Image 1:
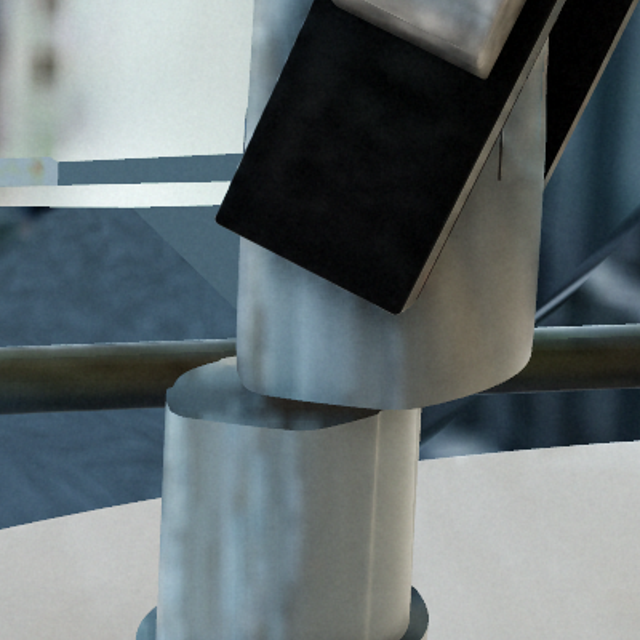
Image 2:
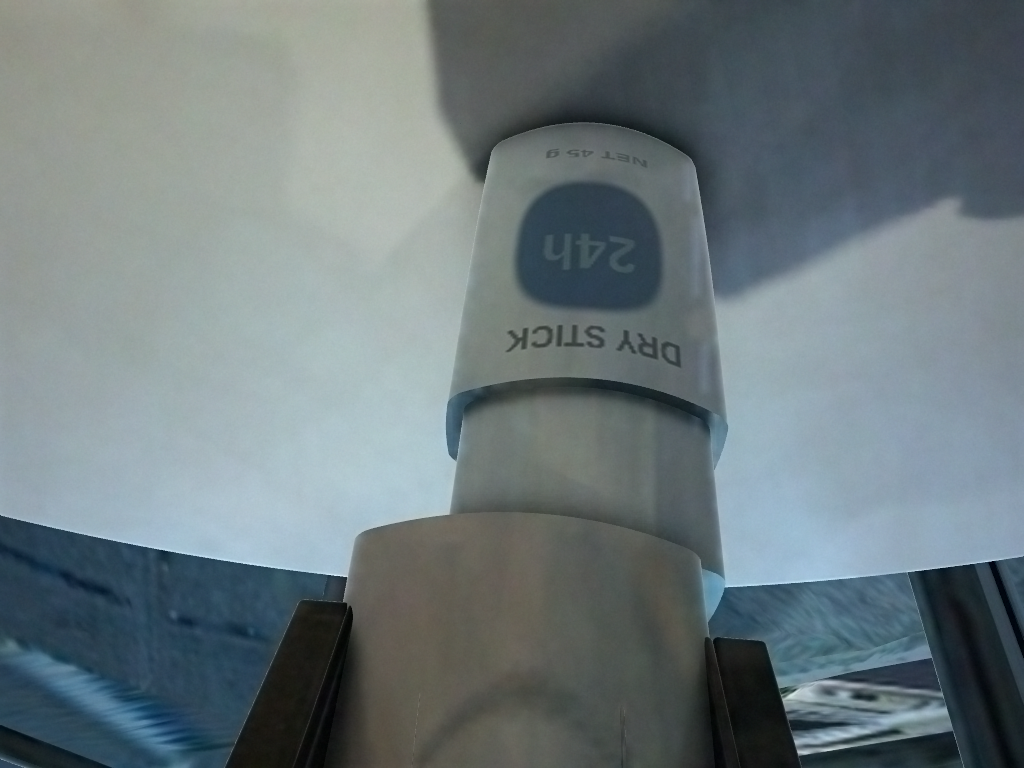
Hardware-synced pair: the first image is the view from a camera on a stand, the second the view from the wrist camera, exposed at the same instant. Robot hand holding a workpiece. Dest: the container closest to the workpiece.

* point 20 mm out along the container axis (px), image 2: x=575, y=735
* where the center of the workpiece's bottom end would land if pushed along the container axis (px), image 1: x=384, y=377
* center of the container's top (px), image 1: x=296, y=384
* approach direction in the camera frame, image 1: [-0.02, 0.95, 0.30]
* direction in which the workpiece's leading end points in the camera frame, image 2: [0.06, -0.74, 0.67]
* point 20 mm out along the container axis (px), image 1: x=306, y=200
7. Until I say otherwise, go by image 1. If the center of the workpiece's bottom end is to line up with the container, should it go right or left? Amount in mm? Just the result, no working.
left, 9 mm
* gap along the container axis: 2 mm
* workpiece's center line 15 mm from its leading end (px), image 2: x=519, y=684
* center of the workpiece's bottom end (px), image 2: x=525, y=574
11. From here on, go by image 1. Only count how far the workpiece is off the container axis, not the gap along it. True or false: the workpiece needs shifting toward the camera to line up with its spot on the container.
True
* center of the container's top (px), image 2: x=579, y=592
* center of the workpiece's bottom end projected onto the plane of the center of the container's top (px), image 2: x=526, y=559
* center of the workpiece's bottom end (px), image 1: x=385, y=356
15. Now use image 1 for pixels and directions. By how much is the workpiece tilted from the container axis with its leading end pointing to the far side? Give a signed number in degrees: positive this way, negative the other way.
+1
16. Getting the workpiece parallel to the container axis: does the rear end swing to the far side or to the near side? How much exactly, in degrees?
far side, 1 deg
